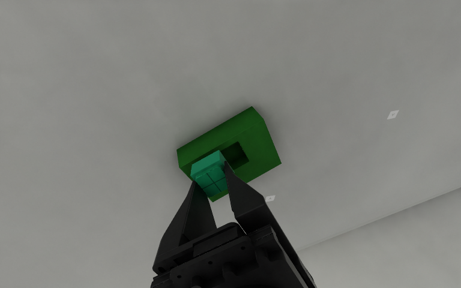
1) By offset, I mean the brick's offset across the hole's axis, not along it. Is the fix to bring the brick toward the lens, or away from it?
Away from the lens, 7.7 mm.
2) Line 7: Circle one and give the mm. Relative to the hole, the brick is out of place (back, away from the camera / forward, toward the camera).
Forward, toward the camera, 7.7 mm
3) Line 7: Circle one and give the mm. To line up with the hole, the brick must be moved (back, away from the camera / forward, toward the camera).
Back, away from the camera, 7.7 mm
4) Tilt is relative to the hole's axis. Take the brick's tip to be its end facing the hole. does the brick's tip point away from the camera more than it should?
yes
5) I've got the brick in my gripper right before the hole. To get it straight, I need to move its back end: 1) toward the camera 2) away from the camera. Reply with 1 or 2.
2
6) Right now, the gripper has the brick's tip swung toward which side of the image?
Right
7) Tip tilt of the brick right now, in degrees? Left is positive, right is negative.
-9°
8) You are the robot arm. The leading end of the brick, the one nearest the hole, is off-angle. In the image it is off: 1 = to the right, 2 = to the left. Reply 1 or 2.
1
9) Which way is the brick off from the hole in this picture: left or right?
left
